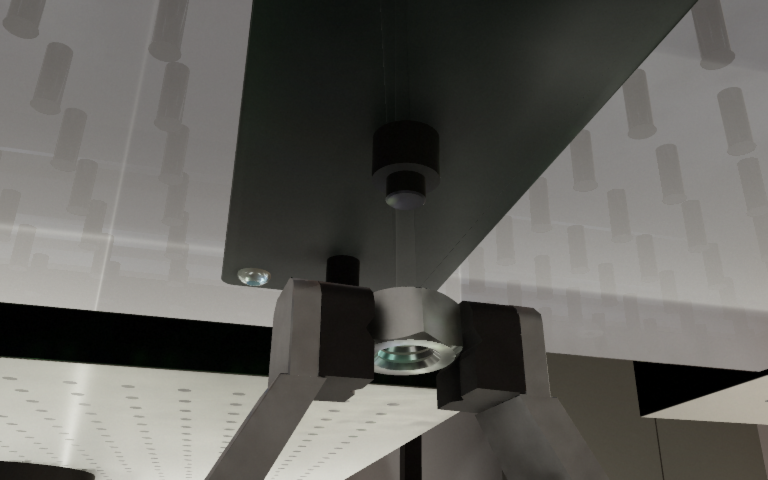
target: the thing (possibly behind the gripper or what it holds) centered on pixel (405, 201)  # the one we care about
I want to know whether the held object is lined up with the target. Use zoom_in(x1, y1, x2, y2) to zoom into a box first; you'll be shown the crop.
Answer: zoom_in(270, 150, 550, 430)
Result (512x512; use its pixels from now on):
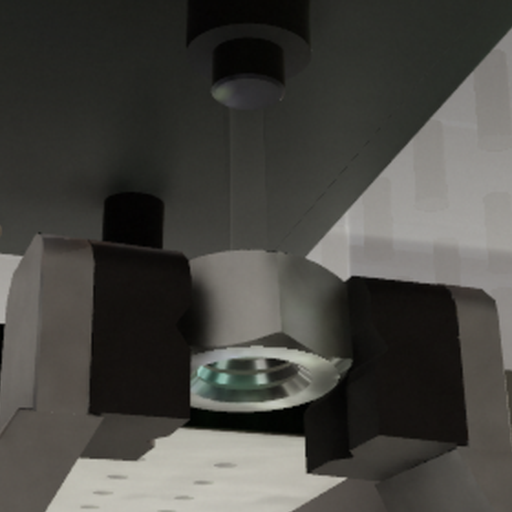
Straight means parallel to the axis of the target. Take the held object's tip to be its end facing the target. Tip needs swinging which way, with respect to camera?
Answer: Toward the camera.
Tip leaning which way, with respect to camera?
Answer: Away from the camera.
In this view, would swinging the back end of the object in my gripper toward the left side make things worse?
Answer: No
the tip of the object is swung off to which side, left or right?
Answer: left
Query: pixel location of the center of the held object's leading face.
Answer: (244, 288)
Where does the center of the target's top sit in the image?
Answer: (248, 94)
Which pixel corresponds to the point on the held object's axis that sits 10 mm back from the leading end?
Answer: (248, 379)
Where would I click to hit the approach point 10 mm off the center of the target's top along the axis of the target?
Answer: (247, 175)
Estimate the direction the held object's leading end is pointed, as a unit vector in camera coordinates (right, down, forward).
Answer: [-0.03, -0.86, 0.50]
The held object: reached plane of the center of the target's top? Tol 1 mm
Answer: no
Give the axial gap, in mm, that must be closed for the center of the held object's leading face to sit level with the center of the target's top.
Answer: 23.4 mm
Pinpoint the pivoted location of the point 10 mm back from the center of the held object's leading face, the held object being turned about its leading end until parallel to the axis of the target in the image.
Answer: (244, 382)
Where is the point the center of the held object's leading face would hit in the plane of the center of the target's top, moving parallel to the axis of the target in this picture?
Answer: (246, 90)
